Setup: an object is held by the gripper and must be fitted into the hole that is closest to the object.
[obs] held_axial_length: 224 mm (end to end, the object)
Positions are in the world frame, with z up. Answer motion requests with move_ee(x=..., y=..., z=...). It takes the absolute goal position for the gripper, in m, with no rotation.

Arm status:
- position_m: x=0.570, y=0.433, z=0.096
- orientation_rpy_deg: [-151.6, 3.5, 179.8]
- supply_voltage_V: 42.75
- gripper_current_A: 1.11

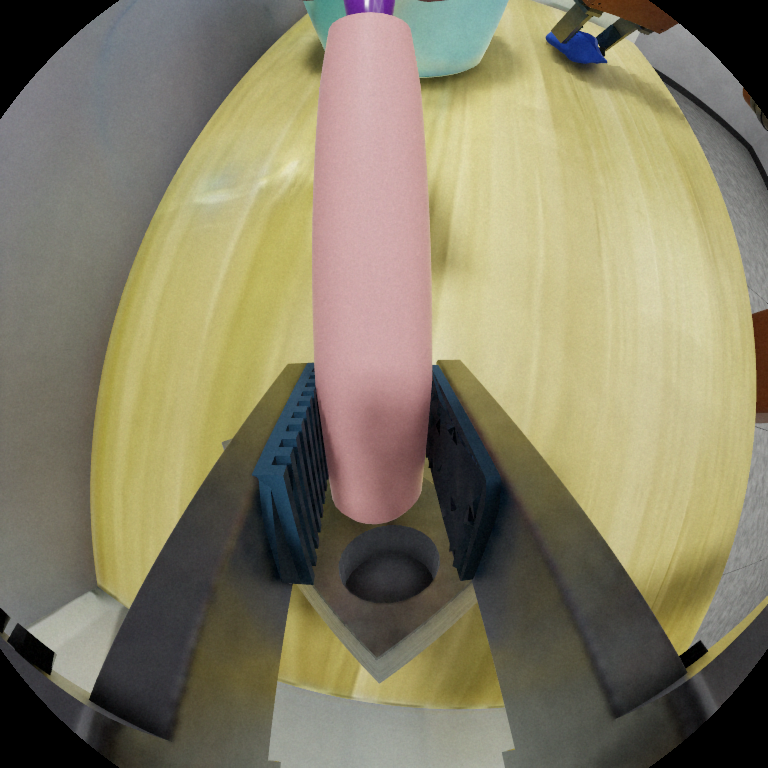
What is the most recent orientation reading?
[-151.6, 3.5, 179.8]
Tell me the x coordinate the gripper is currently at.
0.570 m
